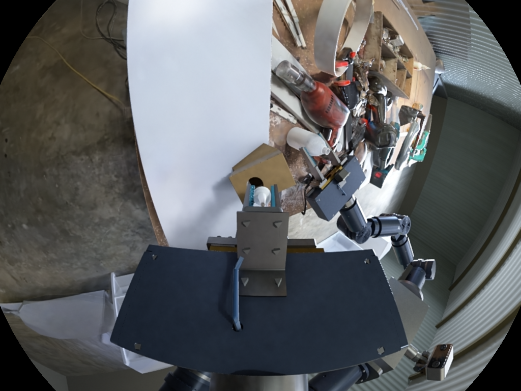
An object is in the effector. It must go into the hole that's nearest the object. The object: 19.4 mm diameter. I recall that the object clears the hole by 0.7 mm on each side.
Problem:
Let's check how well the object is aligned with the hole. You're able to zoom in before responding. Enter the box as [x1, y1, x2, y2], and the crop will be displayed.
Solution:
[220, 150, 320, 250]
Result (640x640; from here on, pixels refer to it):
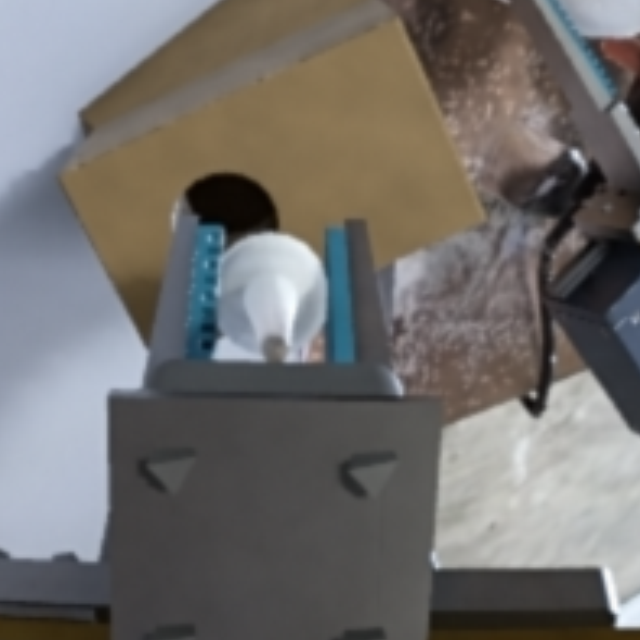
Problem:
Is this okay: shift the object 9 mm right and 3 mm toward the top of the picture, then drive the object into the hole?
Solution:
Not yet. That move goes the wrong way. Tilt the object's tail end 12° toward the bottom of the picture, pivoting on its leading end. Move the object 9 mm left and 3 mm toward the top of the picture. Then slide it straight in.
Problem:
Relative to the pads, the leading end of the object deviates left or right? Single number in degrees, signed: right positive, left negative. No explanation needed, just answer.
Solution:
0
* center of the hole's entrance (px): (225, 224)
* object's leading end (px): (269, 290)
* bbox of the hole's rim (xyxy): [173, 172, 279, 275]
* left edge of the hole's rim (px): (172, 224)
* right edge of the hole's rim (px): (279, 224)
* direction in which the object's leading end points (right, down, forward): [0.00, -0.10, 1.00]
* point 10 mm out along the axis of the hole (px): (223, 237)
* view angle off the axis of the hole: 14°
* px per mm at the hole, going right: 5.1
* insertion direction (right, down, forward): [0.01, -0.30, 0.95]
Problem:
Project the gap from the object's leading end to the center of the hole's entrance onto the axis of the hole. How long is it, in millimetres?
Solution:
Unclear from nearly end-on: roughly 22 to 47 mm. A side view would help.
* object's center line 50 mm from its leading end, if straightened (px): (266, 402)
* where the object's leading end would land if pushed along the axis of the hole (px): (270, 239)
